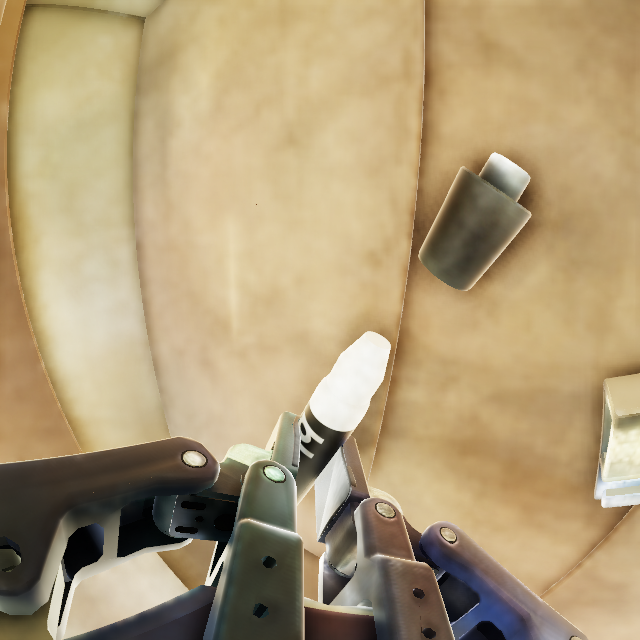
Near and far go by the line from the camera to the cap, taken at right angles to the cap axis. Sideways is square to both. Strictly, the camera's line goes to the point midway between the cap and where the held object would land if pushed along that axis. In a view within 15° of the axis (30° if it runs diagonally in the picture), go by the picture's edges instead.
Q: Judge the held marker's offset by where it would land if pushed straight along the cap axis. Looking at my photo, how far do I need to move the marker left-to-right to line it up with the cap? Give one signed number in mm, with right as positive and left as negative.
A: +3.8 mm

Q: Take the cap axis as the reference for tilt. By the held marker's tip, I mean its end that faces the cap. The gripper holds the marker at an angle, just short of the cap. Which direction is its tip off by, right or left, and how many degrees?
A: Left, 4 degrees

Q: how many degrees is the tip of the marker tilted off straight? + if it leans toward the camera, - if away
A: -10°
